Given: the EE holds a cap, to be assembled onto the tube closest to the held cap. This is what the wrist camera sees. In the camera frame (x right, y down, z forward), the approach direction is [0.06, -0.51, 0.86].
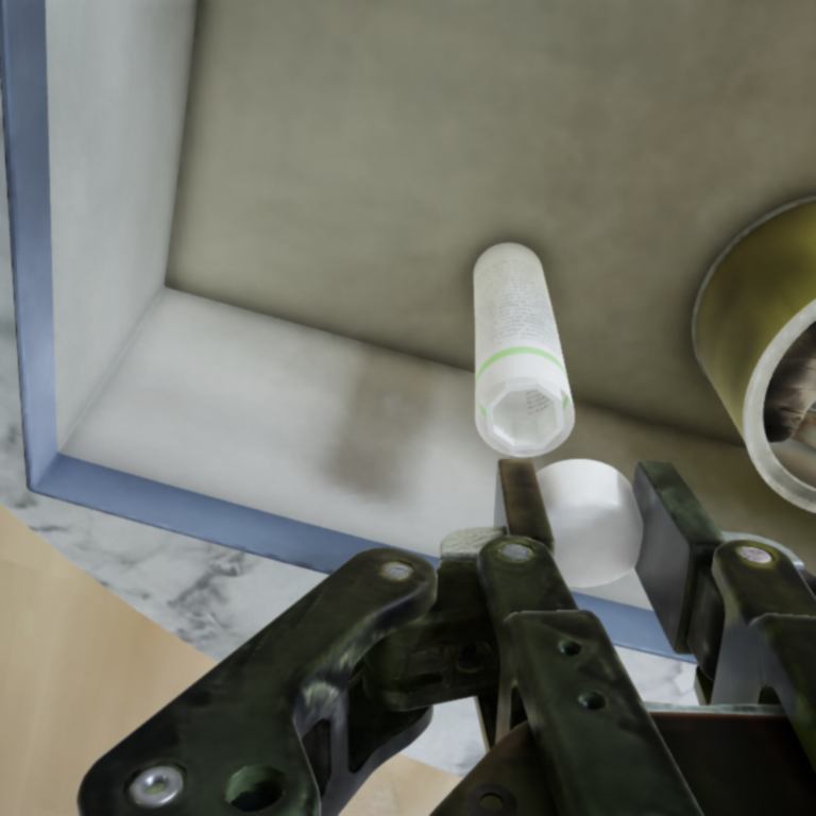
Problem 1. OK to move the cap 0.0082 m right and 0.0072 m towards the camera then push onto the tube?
No. That move goes the wrong way. Move the cap 0.0082 m left and 0.0072 m towards the camera. Then push it straight on.
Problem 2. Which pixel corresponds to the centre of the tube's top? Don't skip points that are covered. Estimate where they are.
[524, 418]
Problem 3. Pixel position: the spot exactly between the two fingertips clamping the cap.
[577, 502]
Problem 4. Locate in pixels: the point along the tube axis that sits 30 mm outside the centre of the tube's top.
[534, 492]
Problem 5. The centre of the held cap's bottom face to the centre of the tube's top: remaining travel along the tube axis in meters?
0.0267 m
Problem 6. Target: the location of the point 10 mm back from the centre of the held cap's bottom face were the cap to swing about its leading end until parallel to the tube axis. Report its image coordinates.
[582, 534]
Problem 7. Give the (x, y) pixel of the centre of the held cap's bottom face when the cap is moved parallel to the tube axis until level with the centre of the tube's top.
[562, 437]
